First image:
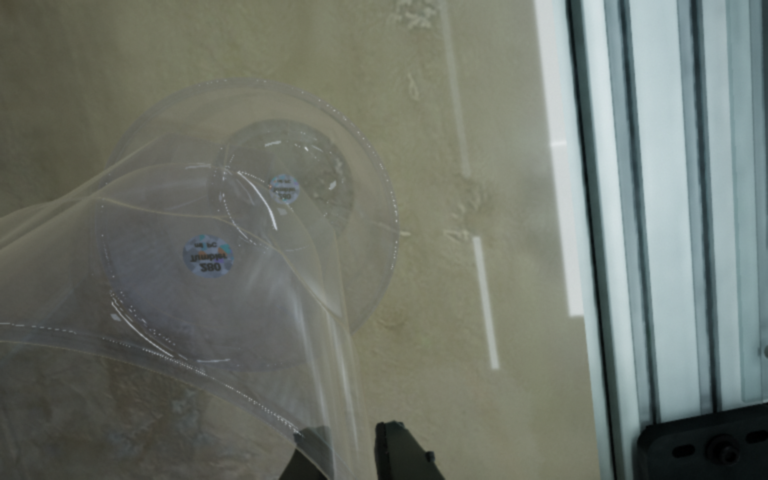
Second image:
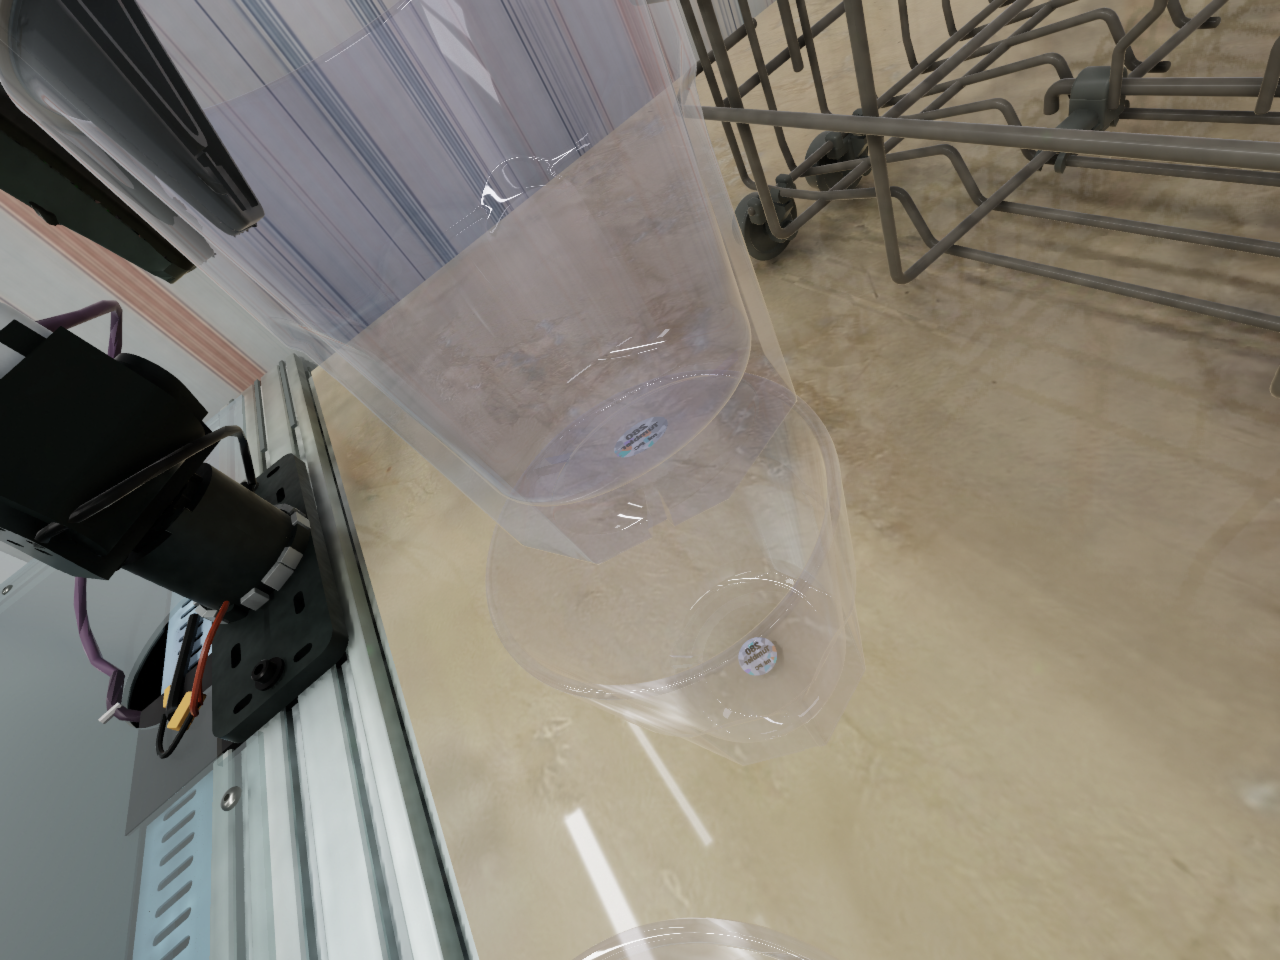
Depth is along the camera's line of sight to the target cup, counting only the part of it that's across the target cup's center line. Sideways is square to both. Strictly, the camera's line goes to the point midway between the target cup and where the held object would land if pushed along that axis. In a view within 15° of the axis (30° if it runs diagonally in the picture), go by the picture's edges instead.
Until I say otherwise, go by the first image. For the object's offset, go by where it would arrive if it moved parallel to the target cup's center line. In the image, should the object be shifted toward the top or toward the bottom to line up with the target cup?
Toward the top
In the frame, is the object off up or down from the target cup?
down
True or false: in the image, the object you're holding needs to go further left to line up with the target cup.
False
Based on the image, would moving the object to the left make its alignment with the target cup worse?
Yes
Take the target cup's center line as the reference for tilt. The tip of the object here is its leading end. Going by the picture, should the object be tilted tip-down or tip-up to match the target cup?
tip-down
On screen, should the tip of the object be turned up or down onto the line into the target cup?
down
